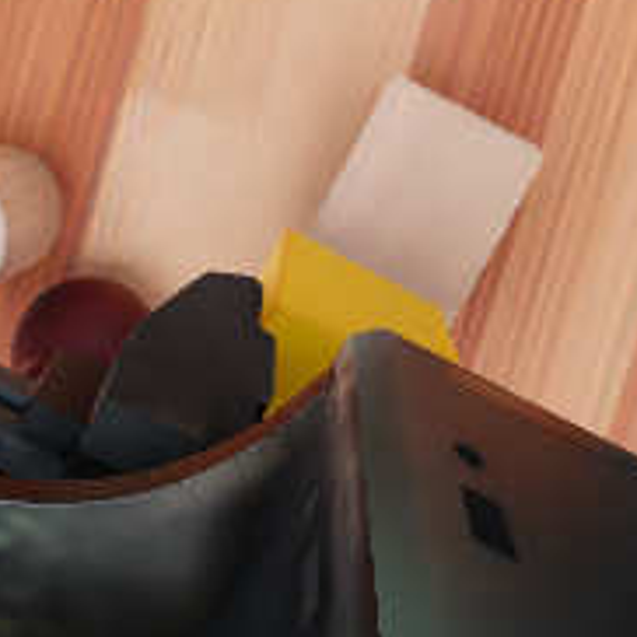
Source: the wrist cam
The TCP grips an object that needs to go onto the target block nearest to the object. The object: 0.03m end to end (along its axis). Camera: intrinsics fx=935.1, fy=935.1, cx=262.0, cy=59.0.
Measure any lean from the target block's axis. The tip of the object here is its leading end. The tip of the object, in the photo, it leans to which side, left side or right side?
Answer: left

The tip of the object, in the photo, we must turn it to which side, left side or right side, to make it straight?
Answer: right

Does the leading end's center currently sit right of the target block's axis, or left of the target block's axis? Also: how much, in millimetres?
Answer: Left, 6.6 mm

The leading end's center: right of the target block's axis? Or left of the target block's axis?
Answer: Left

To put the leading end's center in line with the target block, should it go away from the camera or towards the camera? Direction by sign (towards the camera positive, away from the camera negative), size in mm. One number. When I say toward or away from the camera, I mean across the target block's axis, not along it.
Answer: 10.4

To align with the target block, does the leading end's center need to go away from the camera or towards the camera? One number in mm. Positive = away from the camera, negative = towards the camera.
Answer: -10.4

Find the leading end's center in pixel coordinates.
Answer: (320, 345)

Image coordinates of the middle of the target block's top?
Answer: (383, 270)

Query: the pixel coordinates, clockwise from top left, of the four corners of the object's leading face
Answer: (286, 225), (444, 307), (354, 460), (200, 381)

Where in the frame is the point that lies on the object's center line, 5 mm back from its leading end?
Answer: (320, 359)

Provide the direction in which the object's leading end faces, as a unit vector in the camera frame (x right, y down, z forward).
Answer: [0.06, -0.14, 0.99]

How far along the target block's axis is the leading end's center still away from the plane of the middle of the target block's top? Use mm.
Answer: Hard to tell when looking along the axis: about 5 to 23 mm. A look from the side would settle it.

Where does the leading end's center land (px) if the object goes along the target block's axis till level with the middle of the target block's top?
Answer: (330, 316)

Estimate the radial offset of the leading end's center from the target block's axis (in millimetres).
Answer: 12.3 mm
